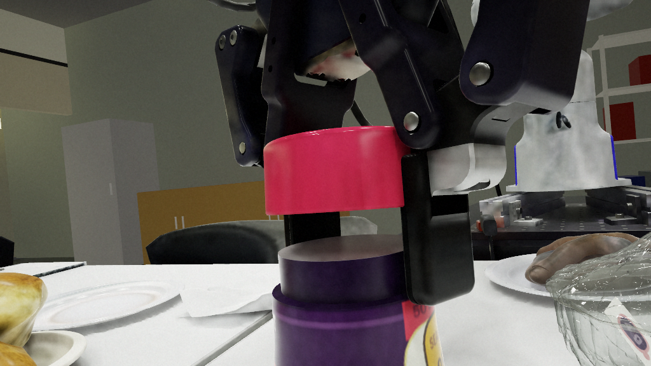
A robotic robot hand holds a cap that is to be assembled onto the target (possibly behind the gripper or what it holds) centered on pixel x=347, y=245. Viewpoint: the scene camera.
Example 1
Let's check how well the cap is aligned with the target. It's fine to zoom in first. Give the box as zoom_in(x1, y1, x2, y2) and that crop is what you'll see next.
zoom_in(240, 40, 500, 300)
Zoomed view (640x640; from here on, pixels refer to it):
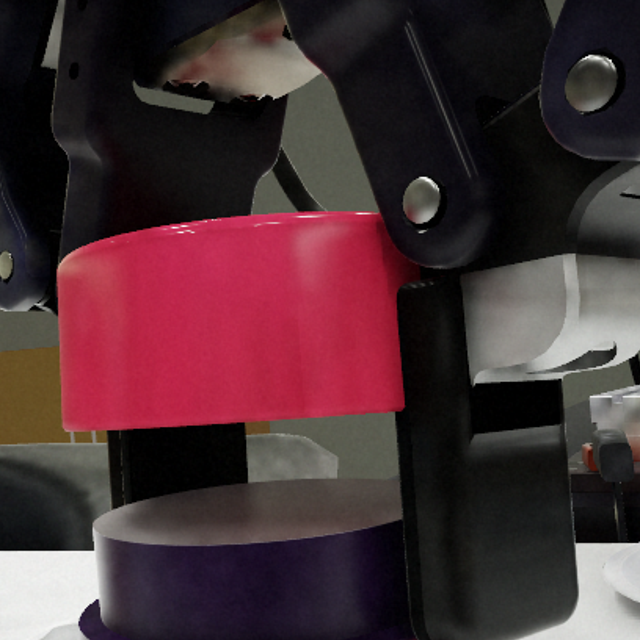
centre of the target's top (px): [263, 506]
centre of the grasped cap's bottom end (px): [271, 417]
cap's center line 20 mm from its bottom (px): [259, 255]
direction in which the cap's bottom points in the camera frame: [0.07, 1.00, -0.06]
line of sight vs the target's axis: 80°
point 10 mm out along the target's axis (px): [256, 425]
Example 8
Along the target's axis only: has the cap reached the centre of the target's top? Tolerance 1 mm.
no
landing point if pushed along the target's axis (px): [279, 505]
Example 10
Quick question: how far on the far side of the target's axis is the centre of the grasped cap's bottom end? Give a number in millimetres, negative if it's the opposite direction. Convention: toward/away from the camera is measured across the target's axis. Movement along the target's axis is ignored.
0
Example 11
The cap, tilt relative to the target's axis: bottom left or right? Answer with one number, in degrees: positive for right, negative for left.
-1
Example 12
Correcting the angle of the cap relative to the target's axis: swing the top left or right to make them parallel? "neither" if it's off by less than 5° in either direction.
neither
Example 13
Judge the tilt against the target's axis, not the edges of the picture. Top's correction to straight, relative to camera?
4° toward the camera.
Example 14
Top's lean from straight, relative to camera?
4° away from the camera.
